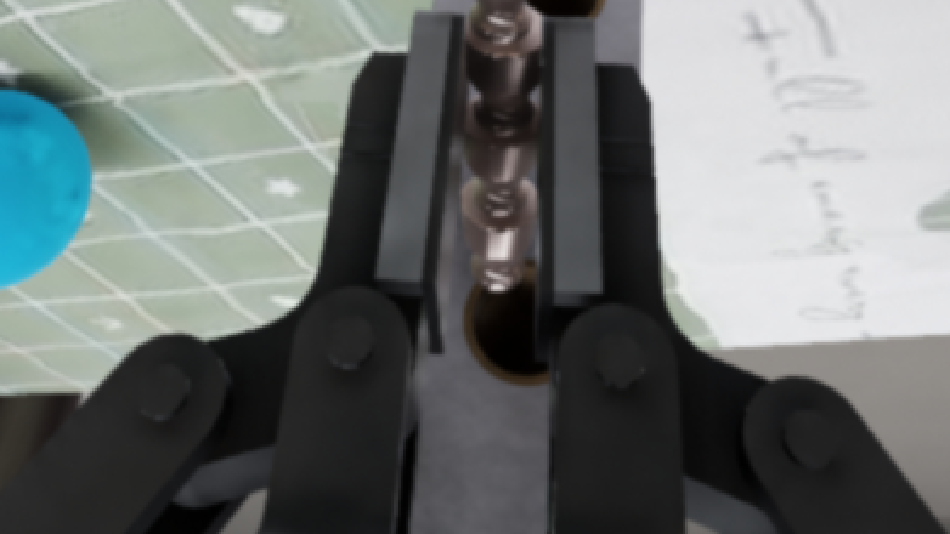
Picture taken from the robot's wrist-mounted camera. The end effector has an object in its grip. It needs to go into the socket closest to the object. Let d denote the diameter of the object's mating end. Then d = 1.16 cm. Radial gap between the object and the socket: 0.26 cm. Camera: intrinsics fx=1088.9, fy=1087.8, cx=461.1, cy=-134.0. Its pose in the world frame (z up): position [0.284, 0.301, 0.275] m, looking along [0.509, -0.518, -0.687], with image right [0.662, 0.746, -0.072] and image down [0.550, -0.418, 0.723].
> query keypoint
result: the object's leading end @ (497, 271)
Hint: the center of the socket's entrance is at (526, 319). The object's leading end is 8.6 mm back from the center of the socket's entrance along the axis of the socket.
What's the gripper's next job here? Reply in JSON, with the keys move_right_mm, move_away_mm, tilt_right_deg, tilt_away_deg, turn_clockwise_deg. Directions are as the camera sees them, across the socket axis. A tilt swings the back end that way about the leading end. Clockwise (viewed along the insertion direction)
{"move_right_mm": 4.2, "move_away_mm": -4.1, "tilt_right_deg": -2, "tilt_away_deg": -16, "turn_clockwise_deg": 0}
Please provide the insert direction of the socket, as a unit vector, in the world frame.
[0.78, -0.63, 0.00]
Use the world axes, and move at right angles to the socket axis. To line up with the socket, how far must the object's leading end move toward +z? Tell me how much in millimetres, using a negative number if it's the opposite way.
3.8
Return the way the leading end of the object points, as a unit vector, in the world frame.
[0.73, -0.62, 0.28]
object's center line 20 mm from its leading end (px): (500, 178)
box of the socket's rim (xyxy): [472, 267, 580, 375]
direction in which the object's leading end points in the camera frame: [0.00, 0.87, 0.50]
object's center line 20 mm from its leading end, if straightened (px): (494, 212)
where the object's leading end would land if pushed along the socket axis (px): (498, 294)
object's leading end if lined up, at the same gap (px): (526, 297)
